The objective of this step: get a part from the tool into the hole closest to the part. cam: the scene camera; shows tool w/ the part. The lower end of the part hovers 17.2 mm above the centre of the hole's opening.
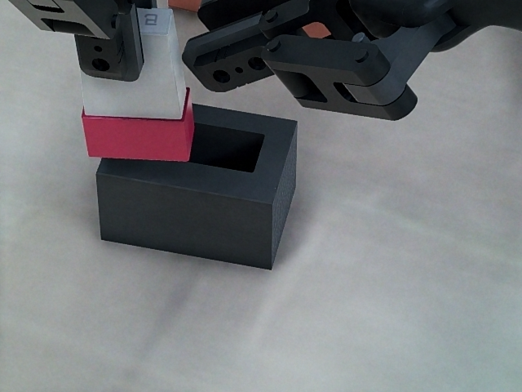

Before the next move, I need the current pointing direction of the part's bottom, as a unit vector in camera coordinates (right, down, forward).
[0.05, 0.64, 0.77]
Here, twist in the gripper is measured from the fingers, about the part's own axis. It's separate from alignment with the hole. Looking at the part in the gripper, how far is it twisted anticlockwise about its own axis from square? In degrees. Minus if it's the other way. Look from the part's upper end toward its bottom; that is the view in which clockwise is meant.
7
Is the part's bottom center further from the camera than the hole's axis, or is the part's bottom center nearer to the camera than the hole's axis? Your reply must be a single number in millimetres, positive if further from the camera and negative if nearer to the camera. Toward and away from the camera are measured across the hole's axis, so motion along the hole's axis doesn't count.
-13.6
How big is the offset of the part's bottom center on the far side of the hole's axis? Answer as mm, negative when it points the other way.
-13.6
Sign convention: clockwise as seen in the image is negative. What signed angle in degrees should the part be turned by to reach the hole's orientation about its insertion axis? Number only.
-7
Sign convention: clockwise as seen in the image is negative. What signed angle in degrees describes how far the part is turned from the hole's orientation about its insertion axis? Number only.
7
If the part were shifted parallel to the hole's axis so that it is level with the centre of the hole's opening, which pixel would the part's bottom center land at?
(143, 172)
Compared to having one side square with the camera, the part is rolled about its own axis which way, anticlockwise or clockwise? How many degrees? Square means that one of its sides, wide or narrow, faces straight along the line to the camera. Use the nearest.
Clockwise, 14°
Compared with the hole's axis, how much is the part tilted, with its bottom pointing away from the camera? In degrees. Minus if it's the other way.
2
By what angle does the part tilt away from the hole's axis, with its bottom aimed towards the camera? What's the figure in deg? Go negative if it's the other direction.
-2
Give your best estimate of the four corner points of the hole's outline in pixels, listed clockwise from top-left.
(162, 117), (265, 134), (253, 173), (148, 155)
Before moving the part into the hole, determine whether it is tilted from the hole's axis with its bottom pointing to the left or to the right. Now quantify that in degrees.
Right, 3°
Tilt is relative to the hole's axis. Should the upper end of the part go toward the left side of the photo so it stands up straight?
No
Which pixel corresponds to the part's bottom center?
(141, 141)
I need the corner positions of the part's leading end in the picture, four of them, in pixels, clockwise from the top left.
(95, 122), (194, 126), (188, 161), (87, 157)
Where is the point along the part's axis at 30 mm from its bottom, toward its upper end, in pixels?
(133, 87)
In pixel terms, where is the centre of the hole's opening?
(207, 144)
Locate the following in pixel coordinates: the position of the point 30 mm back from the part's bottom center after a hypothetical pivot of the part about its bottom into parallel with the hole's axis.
(138, 85)
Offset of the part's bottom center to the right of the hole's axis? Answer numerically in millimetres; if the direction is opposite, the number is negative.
-25.0
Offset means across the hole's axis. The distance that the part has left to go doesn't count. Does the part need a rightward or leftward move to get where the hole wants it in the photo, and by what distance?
Rightward, 25.0 mm
